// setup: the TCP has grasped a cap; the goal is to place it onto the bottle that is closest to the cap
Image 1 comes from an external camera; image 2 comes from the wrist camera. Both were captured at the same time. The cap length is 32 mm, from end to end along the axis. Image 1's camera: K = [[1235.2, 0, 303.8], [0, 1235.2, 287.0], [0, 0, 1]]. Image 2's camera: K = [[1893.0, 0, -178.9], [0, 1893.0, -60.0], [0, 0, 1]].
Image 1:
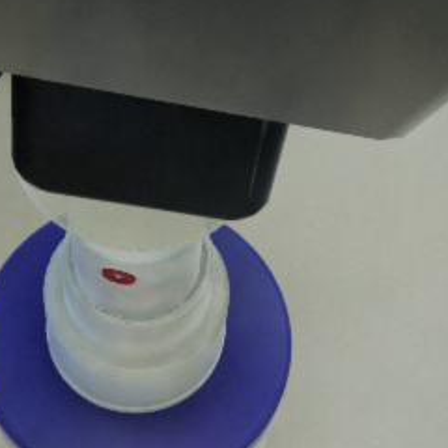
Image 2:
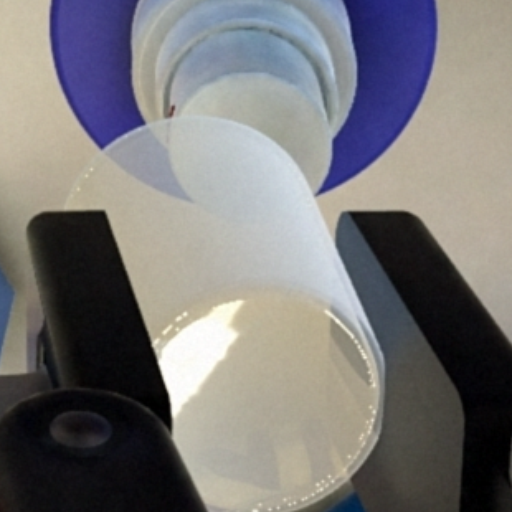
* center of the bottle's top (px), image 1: (136, 200)
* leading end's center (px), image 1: (134, 153)
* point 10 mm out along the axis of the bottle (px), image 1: (136, 163)
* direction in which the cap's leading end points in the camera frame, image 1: [-0.22, 0.51, 0.83]
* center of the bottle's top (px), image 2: (249, 150)
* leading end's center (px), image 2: (187, 234)
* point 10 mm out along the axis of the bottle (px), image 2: (251, 180)
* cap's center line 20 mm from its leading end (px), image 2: (228, 336)
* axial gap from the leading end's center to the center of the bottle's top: 24.7 mm
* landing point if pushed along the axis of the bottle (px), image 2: (190, 153)
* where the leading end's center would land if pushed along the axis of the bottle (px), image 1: (134, 246)

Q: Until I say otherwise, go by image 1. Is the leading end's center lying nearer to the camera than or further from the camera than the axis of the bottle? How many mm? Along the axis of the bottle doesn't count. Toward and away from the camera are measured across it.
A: 6.3 mm nearer

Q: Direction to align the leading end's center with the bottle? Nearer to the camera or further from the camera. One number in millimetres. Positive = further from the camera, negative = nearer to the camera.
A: +6.3

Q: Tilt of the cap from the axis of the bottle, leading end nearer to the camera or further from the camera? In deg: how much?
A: 10° nearer

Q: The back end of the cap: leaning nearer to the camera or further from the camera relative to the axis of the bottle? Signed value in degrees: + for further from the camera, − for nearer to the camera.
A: +10

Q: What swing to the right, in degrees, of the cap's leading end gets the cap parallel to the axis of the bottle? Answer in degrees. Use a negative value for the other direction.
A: +6

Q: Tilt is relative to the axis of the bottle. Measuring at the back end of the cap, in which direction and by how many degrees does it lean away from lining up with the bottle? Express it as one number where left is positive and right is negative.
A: -6°

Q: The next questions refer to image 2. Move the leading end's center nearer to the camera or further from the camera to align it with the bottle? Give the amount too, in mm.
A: 0.4 mm nearer
